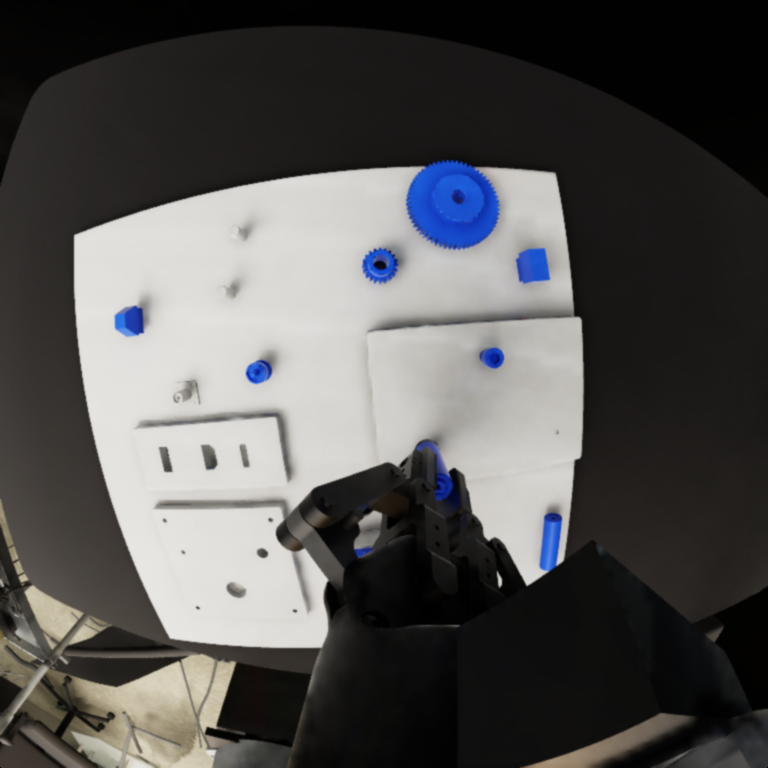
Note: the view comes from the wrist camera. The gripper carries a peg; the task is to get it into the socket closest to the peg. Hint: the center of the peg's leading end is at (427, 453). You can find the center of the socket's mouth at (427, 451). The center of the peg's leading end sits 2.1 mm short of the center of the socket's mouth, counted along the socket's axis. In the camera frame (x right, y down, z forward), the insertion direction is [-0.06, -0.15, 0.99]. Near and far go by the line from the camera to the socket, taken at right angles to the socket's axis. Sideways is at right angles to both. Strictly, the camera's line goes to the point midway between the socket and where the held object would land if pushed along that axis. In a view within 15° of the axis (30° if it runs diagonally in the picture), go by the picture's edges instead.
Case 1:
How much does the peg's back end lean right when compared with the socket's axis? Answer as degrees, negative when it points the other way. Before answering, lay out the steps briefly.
Leading end at (427, 453)
30 mm back along its center line: (433, 472)
If it were straight, that would be at (435, 469)
The difference has a component of 3.5 px left
At about 1.74 px/mm, that's 3.5 / 1.74 = 2.0 mm
Its back end leans asin(2.0 / 30) = 4° that way, so its leading end points right
Answer: -4
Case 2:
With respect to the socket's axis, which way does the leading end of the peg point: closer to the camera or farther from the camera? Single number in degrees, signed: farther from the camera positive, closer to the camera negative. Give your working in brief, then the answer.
If it were straight, the peg would be seen about 22° from end-on
It's seen about 23° from end-on
Its back end leans 23 - 22 = 1° farther from the camera, so its leading end points closer to the camera
Answer: -1
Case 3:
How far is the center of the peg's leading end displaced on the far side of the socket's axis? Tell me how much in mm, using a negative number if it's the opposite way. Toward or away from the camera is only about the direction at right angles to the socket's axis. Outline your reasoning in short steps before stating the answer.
Leading end at (427, 453), socket at (427, 451)
Gap along the axis ≈ 2.1 mm
Pushed straight in, it lands at (426, 452)
Its miss has a component of 0.3 px farther from the camera
Scale that way ≈ 1.41 px/mm
Offset = 0.3 / 1.41 = 0.2 mm
Answer: 0.2
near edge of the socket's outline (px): (421, 440)
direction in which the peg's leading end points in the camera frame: [-0.01, -0.20, 0.98]
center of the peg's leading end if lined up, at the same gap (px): (427, 452)
